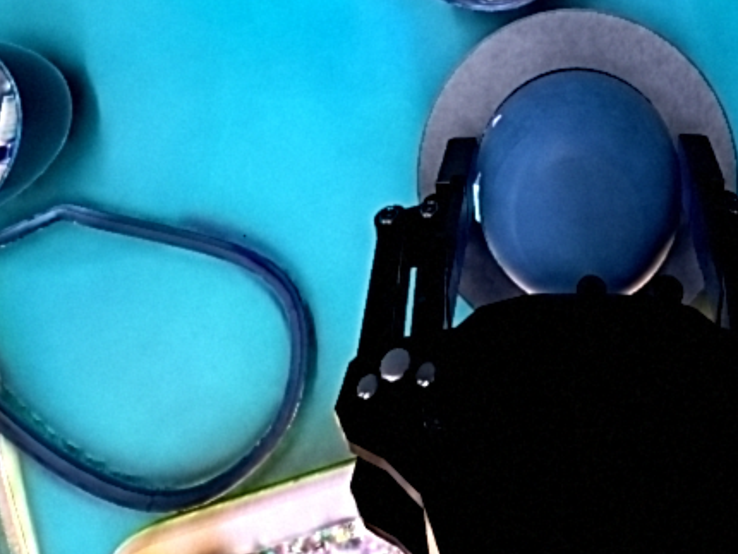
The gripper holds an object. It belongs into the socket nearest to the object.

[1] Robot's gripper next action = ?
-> Tilt the object's back end 4° nearer to the camera, pivoting on its leading end. Move the object 1.1 mm further from the camera. Then push it straight in.
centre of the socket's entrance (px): [576, 172]
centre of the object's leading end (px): [577, 173]
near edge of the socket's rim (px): [572, 67]
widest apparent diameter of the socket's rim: 217 px
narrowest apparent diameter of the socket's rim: 203 px
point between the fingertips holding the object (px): [577, 155]
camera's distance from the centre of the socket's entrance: 19.5 cm
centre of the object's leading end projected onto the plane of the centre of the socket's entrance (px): [577, 168]
